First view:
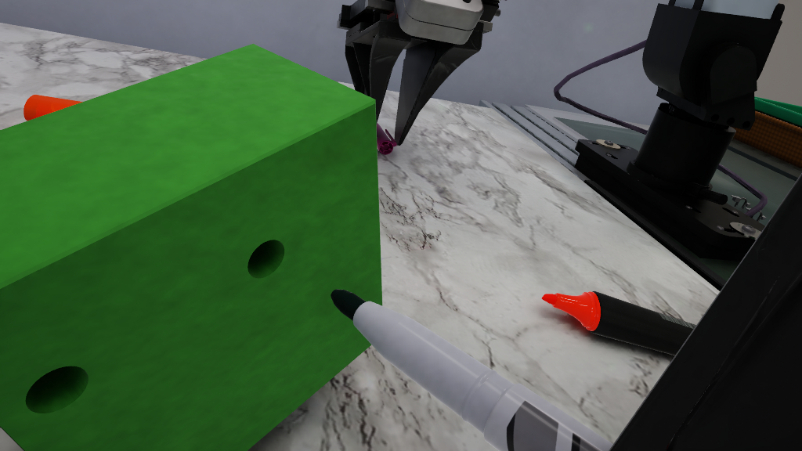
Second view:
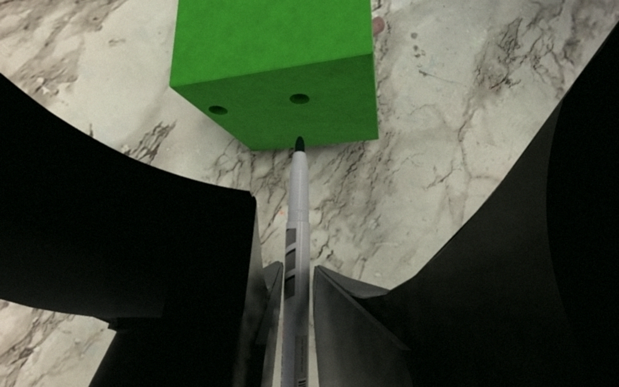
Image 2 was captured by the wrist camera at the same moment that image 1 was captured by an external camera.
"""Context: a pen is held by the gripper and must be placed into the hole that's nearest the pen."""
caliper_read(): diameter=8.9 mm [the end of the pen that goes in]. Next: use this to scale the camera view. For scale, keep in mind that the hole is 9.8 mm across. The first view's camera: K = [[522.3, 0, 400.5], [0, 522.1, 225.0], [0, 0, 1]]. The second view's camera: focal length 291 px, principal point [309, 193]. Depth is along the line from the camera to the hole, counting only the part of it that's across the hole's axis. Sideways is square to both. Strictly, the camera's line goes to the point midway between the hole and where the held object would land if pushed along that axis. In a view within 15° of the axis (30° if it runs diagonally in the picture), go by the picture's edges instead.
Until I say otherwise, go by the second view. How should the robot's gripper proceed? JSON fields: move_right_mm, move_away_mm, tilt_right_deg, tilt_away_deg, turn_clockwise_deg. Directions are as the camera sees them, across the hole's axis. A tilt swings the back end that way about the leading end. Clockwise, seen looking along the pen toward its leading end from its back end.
{"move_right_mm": -0.4, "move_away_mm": 4.0, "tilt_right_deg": 1, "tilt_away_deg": 4, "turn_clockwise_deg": 0}
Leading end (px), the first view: [332, 292]
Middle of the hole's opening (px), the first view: [266, 259]
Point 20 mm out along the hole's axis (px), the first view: [325, 306]
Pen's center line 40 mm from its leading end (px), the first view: [501, 410]
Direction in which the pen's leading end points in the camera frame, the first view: [-0.73, -0.39, 0.55]
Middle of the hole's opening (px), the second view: [299, 99]
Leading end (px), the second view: [300, 136]
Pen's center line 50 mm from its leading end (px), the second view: [297, 246]
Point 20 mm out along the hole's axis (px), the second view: [299, 137]
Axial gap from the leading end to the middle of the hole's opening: 20.8 mm
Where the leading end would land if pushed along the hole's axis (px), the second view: [300, 94]
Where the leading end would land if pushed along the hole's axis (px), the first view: [269, 243]
